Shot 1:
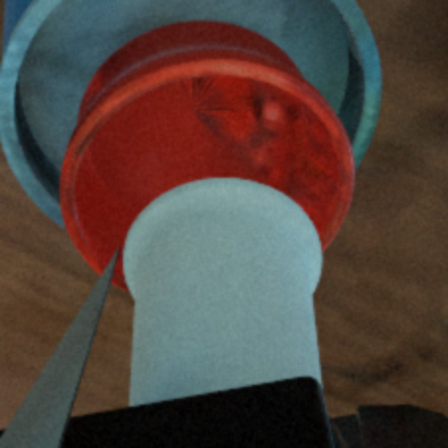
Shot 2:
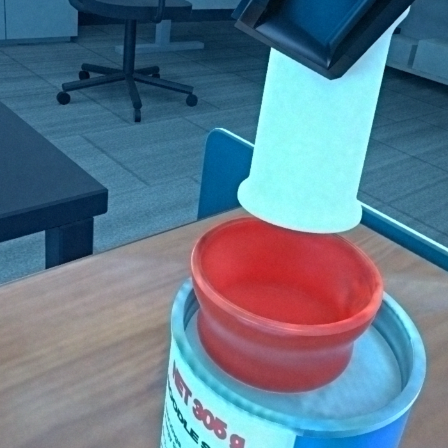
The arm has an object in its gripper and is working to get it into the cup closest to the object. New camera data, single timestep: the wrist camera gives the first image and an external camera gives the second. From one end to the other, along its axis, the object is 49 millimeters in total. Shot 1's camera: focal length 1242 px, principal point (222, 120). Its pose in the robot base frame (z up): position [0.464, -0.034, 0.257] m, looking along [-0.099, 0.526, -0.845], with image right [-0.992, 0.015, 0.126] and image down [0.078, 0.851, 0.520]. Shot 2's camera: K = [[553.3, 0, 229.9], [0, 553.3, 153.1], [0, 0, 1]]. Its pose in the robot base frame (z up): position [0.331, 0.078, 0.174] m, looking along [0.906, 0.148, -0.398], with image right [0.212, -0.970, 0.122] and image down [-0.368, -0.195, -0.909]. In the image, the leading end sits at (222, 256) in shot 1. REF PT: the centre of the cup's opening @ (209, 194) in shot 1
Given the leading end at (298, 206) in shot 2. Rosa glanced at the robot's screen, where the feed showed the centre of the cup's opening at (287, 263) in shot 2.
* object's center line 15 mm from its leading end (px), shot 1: (224, 323)
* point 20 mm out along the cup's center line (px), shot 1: (226, 272)
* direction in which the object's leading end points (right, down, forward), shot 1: [-0.02, -0.53, 0.85]
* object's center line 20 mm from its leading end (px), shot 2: (314, 124)
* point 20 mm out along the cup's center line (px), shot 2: (301, 192)
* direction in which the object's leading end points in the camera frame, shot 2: [-0.14, 0.94, 0.30]
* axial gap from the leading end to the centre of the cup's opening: 16.3 mm
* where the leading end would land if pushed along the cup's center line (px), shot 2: (287, 263)
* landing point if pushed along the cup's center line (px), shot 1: (209, 194)
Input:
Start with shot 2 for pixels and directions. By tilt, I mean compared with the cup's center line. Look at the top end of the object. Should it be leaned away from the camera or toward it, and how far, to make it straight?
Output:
Toward the camera, 6 degrees
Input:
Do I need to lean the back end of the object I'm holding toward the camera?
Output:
Yes.
